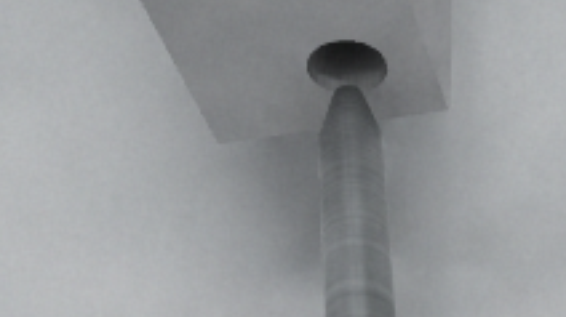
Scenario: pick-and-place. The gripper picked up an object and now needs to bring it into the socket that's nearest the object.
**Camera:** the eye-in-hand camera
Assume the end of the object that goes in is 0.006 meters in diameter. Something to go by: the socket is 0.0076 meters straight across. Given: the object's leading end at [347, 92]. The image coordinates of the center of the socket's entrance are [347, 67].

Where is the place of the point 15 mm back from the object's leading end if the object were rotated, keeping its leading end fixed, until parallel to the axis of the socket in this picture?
[340, 221]

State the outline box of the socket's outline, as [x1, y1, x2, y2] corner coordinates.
[306, 40, 387, 94]

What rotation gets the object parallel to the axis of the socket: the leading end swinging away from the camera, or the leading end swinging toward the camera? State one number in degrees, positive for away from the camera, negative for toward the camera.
-4

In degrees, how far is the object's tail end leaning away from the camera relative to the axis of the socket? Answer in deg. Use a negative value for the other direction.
-4

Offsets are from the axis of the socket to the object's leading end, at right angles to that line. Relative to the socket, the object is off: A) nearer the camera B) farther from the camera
B

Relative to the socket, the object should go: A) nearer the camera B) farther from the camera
A

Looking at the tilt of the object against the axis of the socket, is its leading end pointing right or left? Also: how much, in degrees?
5° left

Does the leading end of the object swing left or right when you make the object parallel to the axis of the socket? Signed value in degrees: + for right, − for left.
+5

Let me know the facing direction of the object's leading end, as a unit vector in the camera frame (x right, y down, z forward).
[-0.05, -0.78, 0.62]

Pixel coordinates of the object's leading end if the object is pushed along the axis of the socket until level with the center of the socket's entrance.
[348, 79]

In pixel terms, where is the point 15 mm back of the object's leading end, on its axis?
[354, 215]

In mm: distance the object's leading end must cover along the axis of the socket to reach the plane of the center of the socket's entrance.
2 mm

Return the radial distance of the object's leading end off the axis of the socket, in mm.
2
